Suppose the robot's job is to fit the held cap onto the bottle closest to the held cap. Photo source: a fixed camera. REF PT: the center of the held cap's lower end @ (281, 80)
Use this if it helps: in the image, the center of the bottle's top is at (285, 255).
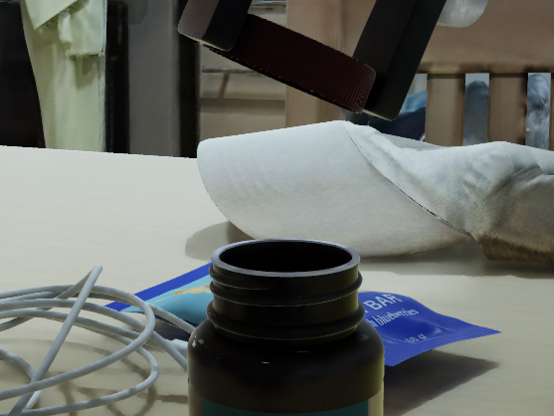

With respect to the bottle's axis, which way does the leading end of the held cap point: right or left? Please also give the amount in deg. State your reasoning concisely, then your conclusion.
Leading end at (281, 80)
10 mm back along its center line: (298, 41)
If it were straight, that would be at (281, 38)
The difference has a component of 16.8 px right
At about 4.21 px/mm, that's 16.8 / 4.21 = 4.0 mm
Its top leans asin(4.0 / 10) = 24° that way, so its leading end points left
So: left, 24 degrees

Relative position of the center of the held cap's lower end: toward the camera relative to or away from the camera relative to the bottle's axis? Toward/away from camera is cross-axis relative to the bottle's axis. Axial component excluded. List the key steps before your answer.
Leading end at (281, 80), bottle at (285, 255)
Gap along the axis ≈ 39.9 mm
Pushed straight on, it lands at (281, 242)
Its miss has a component of 12.2 px away from the camera
Scale that way ≈ 0.99 px/mm
Offset = 12.2 / 0.99 = 12.3 mm
So: away

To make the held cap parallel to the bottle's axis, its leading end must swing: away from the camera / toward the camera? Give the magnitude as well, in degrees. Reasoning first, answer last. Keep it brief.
If it were straight, the held cap would be seen about 83° from end-on
It's seen about 91° from end-on
Its top leans 91 - 83 = 8° away from the camera, so its leading end points toward the camera
So: away, 8 degrees

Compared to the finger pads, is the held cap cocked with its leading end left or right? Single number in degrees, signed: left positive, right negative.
0

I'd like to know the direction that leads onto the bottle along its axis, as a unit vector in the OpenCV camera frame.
[0.01, 0.98, 0.19]
